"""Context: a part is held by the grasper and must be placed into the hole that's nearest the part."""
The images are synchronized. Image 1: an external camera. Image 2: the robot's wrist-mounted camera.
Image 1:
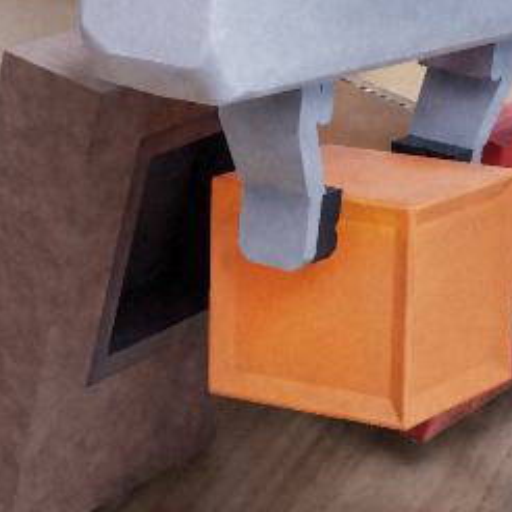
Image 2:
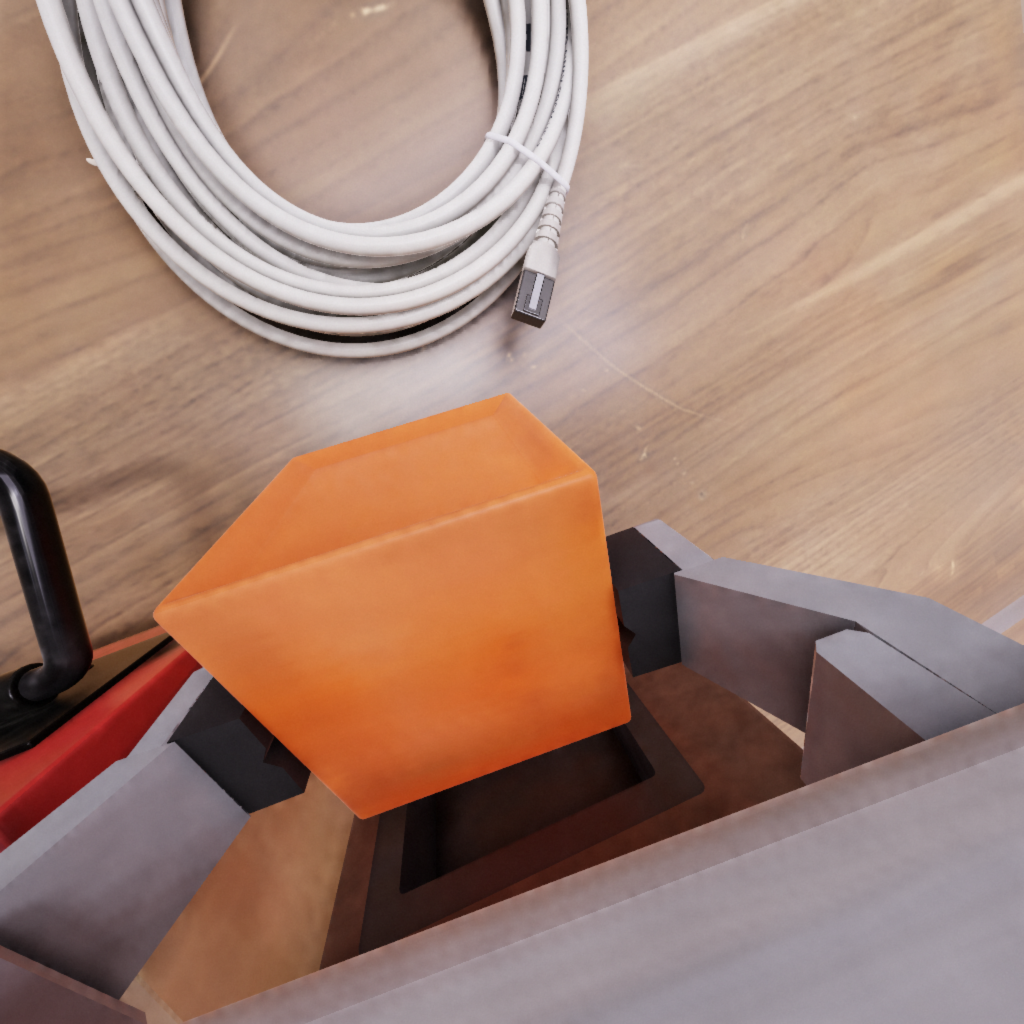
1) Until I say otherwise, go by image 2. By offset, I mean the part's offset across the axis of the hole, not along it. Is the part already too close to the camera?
Yes

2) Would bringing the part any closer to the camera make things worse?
Yes

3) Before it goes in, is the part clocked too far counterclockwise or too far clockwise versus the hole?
clockwise

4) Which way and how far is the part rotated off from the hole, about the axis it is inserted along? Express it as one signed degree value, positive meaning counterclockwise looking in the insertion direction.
-3°

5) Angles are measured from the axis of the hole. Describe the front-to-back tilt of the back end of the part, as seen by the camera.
Leaning toward the camera

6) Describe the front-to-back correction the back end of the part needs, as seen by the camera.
Leaning away from the camera

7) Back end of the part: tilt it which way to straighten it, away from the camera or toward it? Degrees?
Away from the camera, 15°
